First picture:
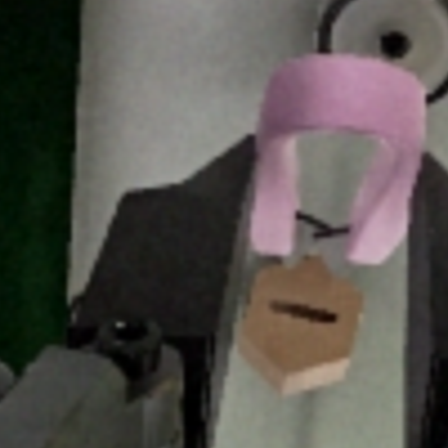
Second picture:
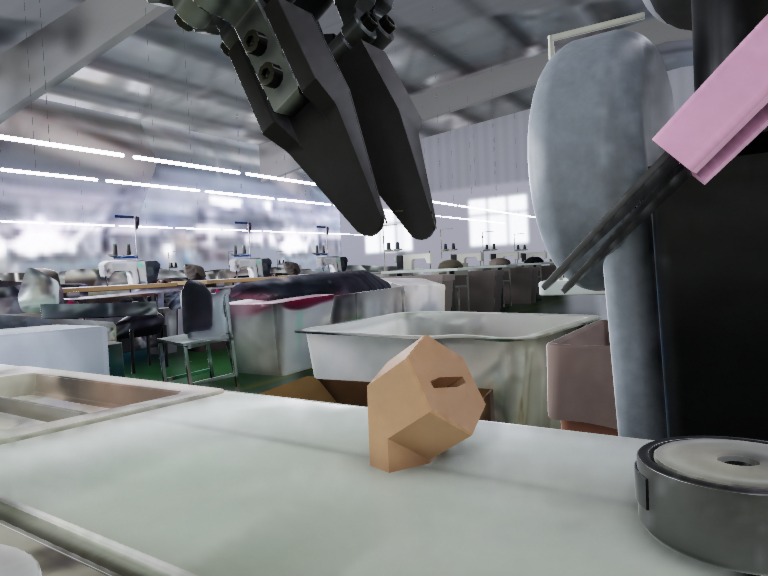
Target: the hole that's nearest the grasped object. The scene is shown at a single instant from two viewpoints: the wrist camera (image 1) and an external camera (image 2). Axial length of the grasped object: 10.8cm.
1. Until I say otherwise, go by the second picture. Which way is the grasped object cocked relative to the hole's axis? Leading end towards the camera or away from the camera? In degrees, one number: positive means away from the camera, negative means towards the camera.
-3
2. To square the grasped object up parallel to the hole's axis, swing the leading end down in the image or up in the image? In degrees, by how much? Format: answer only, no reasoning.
Up, 11 degrees
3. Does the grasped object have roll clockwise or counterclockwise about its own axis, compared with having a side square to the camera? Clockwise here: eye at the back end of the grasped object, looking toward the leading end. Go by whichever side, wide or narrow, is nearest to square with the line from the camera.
Clockwise
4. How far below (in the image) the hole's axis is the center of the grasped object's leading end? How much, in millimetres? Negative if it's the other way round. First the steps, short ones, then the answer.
Leading end at (552, 290), hole at (448, 382)
Gap along the axis ≈ 33.7 mm
Pushed straight in, it lands at (440, 366)
Its miss has a component of 17.2 px up in the image
Scale that way ≈ 4.19 px/mm
Offset = 17.2 / 4.19 = 4.1 mm
=> -4.1
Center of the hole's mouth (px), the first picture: (303, 312)
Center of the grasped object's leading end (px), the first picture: (313, 270)
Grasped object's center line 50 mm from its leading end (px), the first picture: (327, 208)
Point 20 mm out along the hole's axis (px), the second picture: (513, 339)
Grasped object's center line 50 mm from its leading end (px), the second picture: (747, 95)
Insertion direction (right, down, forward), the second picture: [-0.66, 0.55, 0.50]
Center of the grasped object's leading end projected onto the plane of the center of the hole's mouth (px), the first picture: (299, 331)
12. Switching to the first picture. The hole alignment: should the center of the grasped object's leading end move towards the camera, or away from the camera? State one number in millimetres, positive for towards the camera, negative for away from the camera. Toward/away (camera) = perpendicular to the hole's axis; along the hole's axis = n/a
-4.2
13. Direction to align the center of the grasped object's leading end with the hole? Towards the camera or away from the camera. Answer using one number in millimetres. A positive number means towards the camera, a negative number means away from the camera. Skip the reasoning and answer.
-4.2
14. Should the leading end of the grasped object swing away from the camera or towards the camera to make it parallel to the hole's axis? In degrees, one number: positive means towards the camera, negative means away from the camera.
+11
